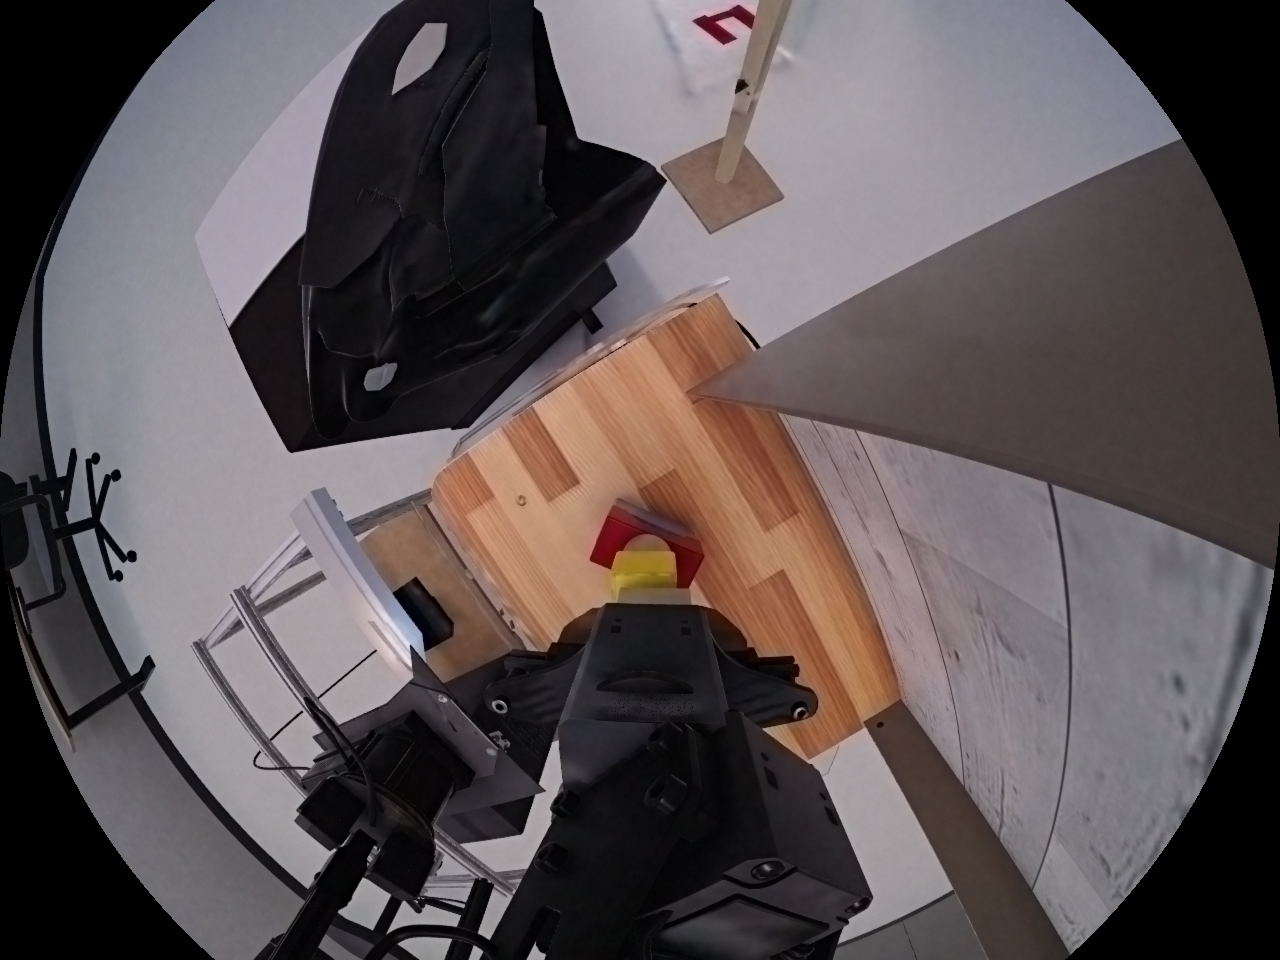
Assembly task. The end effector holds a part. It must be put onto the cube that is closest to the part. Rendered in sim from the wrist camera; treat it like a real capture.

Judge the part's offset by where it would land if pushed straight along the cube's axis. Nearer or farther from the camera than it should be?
farther
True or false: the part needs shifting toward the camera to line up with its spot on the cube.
True
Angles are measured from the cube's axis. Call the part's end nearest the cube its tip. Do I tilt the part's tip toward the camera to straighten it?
No.
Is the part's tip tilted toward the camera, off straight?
Yes.
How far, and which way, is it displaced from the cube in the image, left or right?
5.2 mm right
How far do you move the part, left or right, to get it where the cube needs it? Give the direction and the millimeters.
5.2 mm left
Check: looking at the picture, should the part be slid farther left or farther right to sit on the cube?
Farther left
